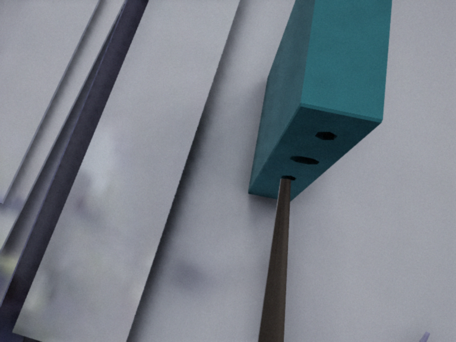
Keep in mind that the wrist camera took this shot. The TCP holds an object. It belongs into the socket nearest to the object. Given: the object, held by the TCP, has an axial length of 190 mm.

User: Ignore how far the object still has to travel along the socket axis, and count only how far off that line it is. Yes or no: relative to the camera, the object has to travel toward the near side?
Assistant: No
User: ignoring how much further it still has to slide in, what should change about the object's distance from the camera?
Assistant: make it farther
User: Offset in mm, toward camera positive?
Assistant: 3.9 mm
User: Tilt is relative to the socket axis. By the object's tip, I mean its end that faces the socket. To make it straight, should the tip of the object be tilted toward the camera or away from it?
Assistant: The tip should be tilted 12° away from the camera.
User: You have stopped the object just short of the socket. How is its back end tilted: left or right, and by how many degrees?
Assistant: Right, 3°
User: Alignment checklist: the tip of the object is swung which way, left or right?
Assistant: left
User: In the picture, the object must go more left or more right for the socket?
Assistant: More right
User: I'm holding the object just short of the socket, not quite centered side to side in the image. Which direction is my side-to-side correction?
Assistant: Rightward.
